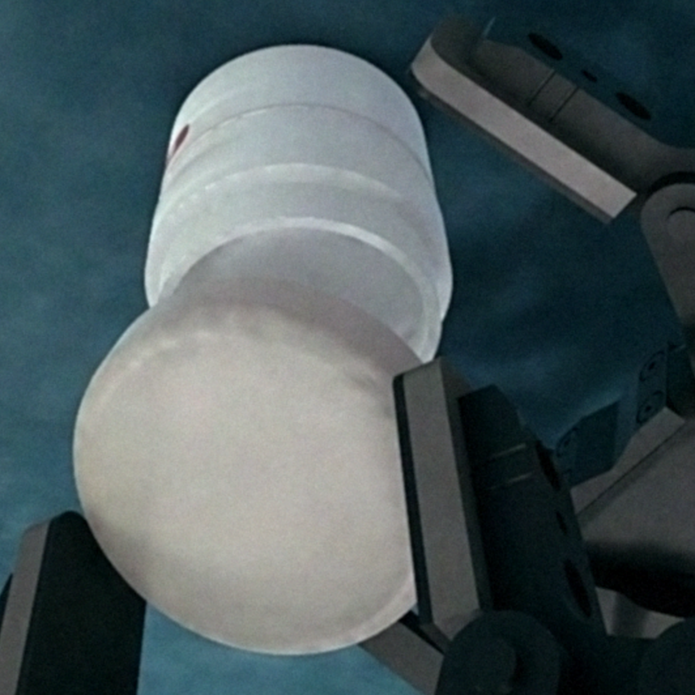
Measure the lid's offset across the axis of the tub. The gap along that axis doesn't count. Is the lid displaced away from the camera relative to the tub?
Yes
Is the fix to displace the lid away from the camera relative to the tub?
No
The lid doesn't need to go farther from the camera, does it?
No, it doesn't.
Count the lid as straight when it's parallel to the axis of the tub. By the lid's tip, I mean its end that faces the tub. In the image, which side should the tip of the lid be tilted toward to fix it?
Left
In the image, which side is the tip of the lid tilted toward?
Right
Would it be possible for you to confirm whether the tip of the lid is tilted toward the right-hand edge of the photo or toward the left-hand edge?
It is tilted toward the right-hand edge.
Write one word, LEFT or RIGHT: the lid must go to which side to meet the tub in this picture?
RIGHT
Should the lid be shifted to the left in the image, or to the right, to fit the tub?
It should be shifted to the right.
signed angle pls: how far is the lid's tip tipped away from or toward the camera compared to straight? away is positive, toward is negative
+19°
